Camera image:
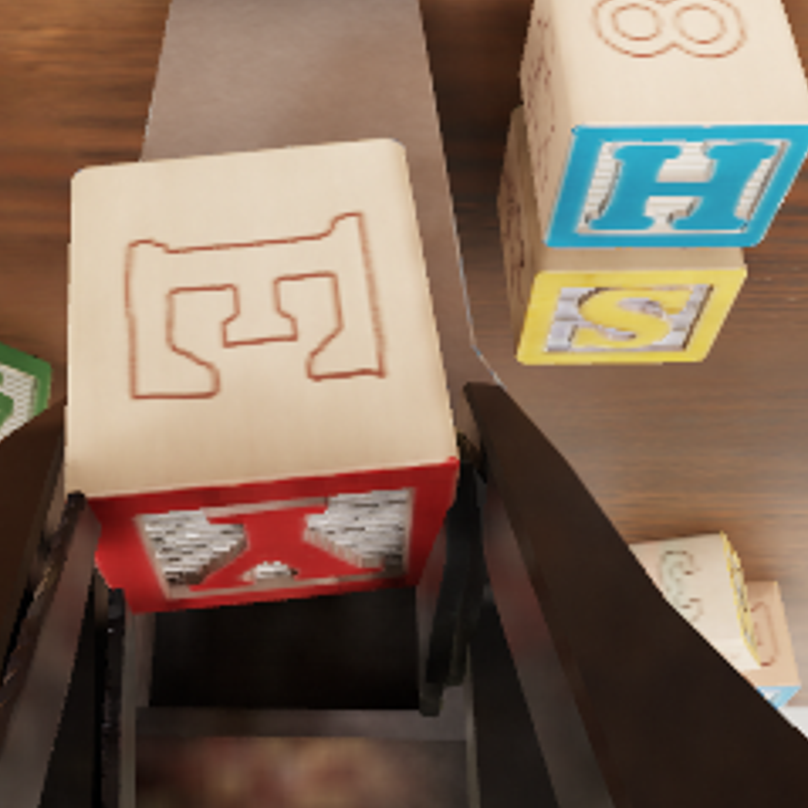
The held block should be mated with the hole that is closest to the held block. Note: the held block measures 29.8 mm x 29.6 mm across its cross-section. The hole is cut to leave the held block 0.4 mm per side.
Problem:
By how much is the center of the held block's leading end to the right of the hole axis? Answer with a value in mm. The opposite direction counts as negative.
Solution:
0

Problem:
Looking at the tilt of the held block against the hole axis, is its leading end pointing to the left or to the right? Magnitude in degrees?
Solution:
0°

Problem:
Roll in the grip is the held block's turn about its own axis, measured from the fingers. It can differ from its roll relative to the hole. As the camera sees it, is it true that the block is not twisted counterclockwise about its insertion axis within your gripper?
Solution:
No

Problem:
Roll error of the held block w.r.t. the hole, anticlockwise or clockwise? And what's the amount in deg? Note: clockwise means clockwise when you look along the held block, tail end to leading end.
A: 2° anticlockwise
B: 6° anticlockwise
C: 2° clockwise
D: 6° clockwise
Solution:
B

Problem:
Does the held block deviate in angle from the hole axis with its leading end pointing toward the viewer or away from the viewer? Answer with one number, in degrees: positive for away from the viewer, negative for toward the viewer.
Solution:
0

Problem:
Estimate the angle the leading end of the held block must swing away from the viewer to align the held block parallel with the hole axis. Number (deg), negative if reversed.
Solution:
0

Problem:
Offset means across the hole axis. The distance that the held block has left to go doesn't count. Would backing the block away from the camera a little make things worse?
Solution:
Yes

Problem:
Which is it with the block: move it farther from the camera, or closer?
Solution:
Move it closer to the camera, 7 mm.
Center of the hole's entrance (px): (284, 543)
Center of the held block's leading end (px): (269, 444)
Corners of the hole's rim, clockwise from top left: (148, 400), (427, 400), (444, 711), (121, 706)
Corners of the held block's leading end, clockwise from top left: (119, 323), (396, 295), (442, 584), (121, 617)
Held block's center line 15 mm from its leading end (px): (259, 379)
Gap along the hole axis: 10 mm
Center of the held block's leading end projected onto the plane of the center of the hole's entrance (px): (274, 481)
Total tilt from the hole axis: 1°
